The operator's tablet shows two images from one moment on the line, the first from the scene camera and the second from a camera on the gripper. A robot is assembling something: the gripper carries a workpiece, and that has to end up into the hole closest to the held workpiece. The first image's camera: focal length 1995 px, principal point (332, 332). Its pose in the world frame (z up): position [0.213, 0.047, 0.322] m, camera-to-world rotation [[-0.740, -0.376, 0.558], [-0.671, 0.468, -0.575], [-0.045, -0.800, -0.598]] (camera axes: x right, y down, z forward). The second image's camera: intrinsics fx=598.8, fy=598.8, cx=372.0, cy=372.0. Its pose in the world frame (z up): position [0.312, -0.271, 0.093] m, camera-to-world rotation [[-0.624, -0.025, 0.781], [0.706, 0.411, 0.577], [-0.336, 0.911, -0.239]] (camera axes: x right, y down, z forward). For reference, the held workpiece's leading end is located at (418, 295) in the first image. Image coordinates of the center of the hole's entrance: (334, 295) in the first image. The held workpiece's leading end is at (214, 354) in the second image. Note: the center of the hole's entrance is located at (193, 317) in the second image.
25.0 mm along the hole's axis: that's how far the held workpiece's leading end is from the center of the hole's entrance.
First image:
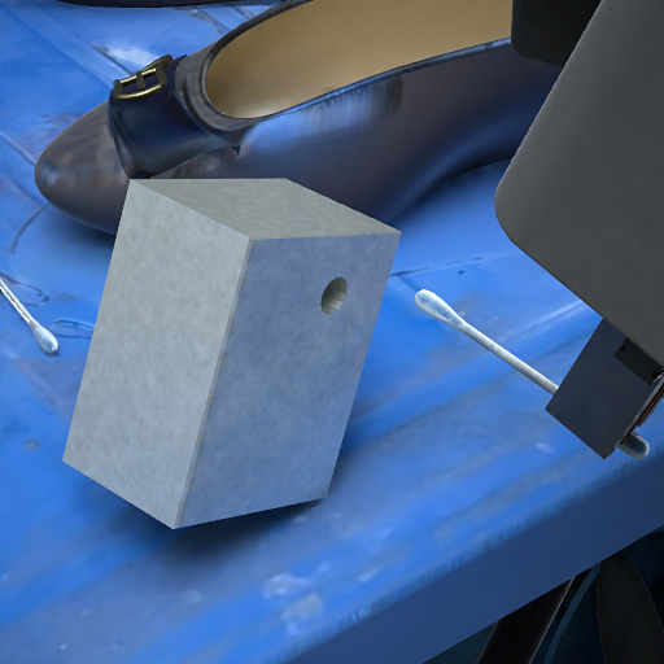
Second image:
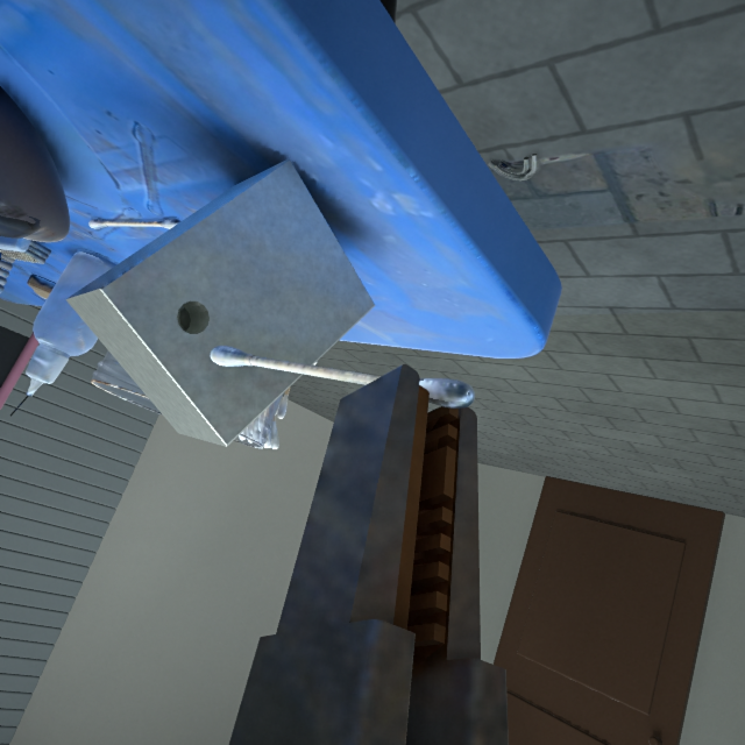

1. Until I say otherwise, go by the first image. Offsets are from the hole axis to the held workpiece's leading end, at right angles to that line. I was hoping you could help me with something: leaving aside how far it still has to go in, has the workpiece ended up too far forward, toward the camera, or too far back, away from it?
forward
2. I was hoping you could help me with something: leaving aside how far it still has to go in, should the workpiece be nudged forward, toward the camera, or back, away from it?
back
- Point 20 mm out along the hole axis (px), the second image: (225, 313)
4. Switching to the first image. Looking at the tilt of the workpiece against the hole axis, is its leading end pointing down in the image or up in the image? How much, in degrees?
Up, 7 deg
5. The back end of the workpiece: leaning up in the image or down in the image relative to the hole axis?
Down
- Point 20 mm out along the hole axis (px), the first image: (400, 328)
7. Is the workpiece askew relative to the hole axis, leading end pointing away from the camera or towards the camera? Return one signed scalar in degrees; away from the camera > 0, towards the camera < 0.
8
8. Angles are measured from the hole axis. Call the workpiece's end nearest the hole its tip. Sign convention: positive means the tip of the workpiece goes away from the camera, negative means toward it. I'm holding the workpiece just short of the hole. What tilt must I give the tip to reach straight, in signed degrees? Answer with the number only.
-8
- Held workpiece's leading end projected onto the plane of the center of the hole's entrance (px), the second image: (175, 354)
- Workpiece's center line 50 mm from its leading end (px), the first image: (574, 403)
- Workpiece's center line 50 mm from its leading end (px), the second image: (373, 381)
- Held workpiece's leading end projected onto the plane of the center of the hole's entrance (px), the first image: (333, 254)
